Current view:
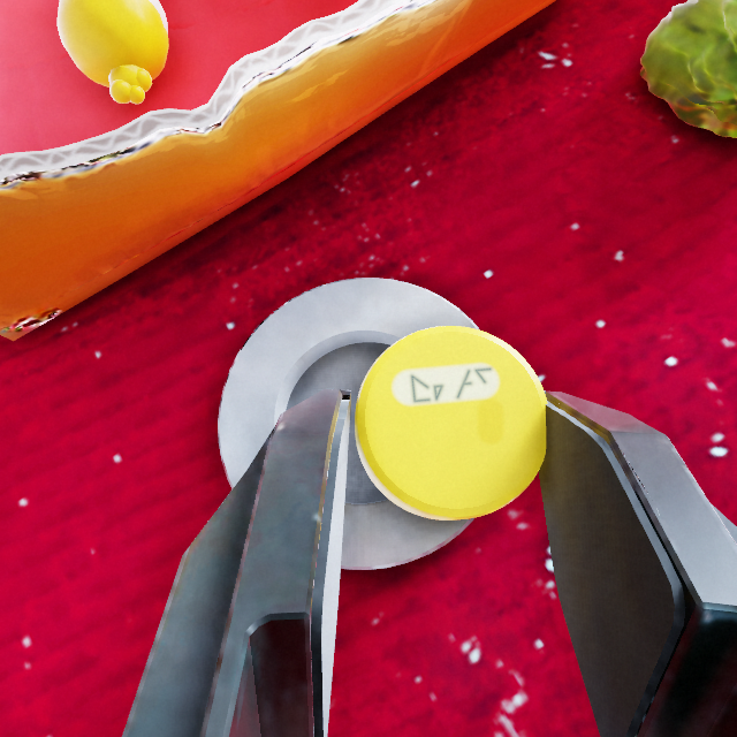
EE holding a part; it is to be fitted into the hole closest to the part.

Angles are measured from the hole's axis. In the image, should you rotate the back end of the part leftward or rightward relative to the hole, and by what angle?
Leftward, 7°
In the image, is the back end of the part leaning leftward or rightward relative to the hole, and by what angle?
Rightward, 7°
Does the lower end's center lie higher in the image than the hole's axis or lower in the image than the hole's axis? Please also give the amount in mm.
3.4 mm lower
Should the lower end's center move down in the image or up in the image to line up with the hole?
up
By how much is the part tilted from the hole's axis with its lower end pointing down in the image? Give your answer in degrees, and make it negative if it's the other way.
-3
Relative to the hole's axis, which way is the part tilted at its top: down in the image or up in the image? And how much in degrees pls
3° down
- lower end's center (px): (444, 427)
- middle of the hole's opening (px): (360, 414)
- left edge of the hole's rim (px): (274, 416)
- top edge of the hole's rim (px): (360, 330)
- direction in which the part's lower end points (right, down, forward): [0.00, 0.22, 0.97]
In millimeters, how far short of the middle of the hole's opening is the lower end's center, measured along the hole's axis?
Hard to tell from nearly end-on: roughly 0 to 8 mm. A side view would settle it.
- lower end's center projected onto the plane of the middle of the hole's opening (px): (444, 430)
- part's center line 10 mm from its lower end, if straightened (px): (444, 416)
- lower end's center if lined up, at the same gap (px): (358, 410)
